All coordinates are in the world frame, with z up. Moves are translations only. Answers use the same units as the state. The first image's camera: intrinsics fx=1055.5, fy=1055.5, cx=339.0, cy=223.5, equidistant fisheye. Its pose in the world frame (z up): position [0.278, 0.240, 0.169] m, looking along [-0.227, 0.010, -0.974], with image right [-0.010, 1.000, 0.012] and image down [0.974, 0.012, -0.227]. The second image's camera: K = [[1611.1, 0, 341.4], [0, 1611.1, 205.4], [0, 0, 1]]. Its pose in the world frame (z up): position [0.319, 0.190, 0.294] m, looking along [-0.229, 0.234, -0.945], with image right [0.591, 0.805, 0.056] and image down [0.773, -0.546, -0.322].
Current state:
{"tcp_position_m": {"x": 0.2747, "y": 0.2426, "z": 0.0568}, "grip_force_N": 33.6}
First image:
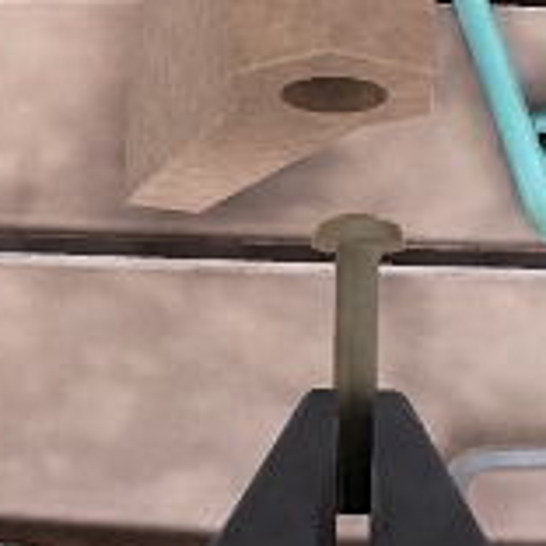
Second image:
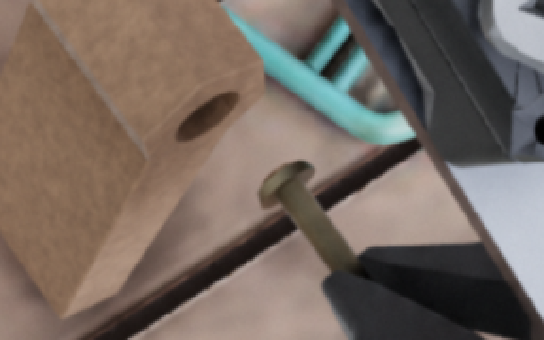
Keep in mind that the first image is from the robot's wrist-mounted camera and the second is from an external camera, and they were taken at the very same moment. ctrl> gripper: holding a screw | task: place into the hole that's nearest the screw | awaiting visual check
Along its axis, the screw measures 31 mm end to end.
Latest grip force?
33.6 N

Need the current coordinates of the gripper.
{"x": 0.2747, "y": 0.2426, "z": 0.0568}

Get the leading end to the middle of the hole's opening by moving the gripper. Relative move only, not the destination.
{"x": -0.0150, "y": -0.0028, "z": -0.0033}
